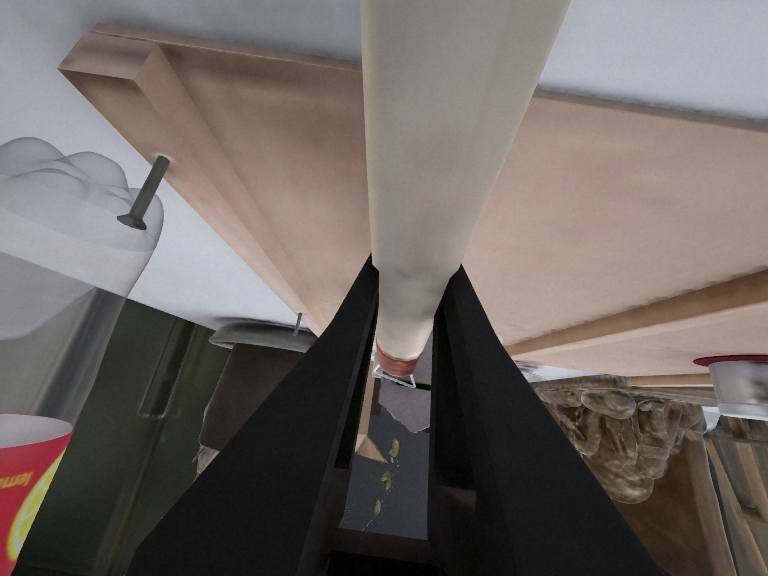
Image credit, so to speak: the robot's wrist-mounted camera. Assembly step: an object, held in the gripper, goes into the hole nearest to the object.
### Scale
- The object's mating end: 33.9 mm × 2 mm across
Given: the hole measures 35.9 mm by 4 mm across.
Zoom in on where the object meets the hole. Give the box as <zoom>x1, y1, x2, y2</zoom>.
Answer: <zoom>340, 310, 520, 490</zoom>
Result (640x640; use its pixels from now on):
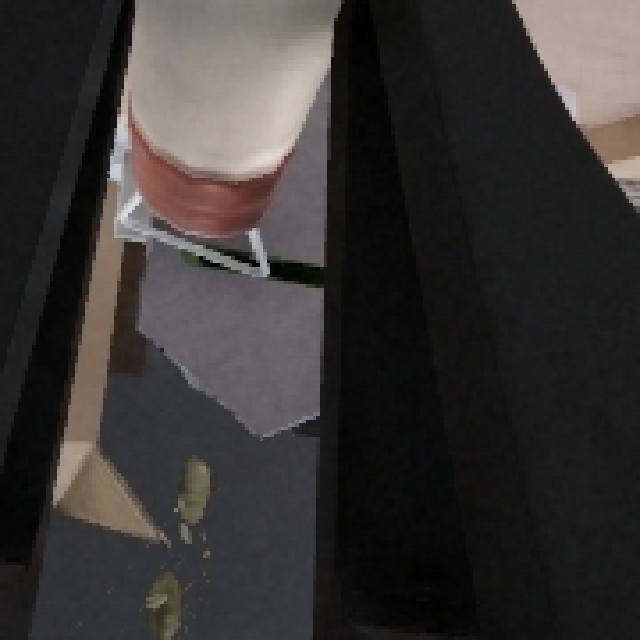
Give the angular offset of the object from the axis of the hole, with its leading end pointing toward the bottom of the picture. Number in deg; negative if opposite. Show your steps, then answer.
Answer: Leading end at (191, 248)
50 mm back along its center line: (202, 187)
If it were straight, that would be at (212, 240)
The difference has a component of 52.8 px toward the top of the picture
At about 6.13 px/mm, that's 52.8 / 6.13 = 8.6 mm
Its back end leans asin(8.6 / 50) = 10° that way, so its leading end points toward the bottom of the picture
Final answer: 10
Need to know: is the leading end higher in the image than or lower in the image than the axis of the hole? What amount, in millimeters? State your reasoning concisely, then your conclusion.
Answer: Leading end at (191, 248), hole at (281, 269)
Gap along the axis ≈ 2.2 mm
Pushed straight in, it lands at (190, 249)
Its miss has a component of 20.8 px toward the top of the picture
Scale that way ≈ 4.87 px/mm
Offset = 20.8 / 4.87 = 4.3 mm
Final answer: Higher, 4.3 mm
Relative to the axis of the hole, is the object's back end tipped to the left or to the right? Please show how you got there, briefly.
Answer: Leading end at (191, 248)
50 mm back along its center line: (202, 187)
If it were straight, that would be at (212, 240)
The difference has a component of 8.8 px to the left
At about 5.88 px/mm, that's 8.8 / 5.88 = 1.5 mm
Its back end leans asin(1.5 / 50) = 2° that way, so its leading end points to the right
Final answer: Left
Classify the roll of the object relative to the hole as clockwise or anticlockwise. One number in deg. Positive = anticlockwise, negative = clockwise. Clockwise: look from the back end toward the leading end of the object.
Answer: -11
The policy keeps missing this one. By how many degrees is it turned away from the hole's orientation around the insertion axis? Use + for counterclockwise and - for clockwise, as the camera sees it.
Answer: -11°
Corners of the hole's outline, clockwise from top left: (201, 245), (364, 275), (362, 294), (198, 264)
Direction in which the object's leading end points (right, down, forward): [-0.01, 0.49, 0.87]
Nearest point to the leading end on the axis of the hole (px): (283, 269)
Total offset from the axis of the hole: 20.1 mm
